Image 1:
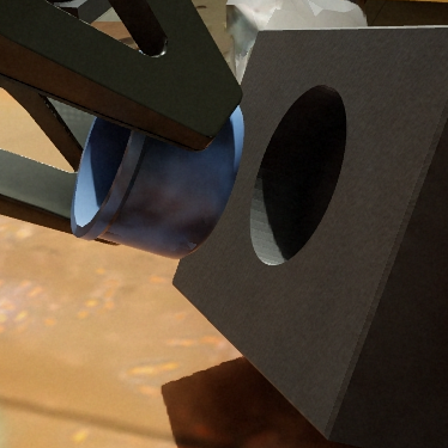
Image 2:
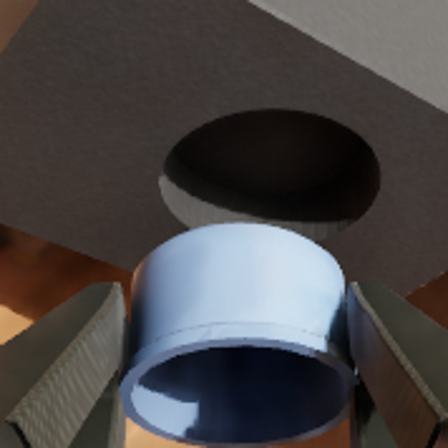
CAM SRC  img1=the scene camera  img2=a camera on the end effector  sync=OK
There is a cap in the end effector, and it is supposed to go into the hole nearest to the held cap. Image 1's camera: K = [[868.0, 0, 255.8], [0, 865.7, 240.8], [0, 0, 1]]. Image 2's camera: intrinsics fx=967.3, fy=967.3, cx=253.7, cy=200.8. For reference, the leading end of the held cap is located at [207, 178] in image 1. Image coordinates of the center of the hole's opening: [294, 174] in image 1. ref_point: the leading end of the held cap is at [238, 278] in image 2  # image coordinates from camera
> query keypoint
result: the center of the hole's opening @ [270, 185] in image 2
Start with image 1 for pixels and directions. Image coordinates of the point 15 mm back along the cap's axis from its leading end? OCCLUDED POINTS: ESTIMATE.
[132, 152]
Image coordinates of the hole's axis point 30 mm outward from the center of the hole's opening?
[147, 123]
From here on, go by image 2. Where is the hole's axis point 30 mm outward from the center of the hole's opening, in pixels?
[275, 352]
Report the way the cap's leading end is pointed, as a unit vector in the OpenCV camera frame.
[-0.02, -0.79, 0.61]
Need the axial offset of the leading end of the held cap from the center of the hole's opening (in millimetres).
15.3
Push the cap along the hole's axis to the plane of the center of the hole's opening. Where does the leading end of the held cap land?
[237, 198]
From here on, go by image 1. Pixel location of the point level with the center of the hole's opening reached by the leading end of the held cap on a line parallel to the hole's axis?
[279, 202]
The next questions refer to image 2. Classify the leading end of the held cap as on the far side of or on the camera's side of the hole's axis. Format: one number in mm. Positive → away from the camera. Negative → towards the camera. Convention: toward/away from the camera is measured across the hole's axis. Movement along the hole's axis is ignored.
3.4
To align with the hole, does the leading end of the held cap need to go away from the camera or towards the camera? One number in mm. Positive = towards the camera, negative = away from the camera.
3.4
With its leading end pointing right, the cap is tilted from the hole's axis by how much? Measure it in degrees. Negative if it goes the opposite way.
0
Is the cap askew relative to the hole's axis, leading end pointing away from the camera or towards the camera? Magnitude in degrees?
0°
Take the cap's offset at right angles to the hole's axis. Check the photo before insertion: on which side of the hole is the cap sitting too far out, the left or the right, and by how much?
The left, 5.3 mm
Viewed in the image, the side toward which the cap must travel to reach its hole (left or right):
Right
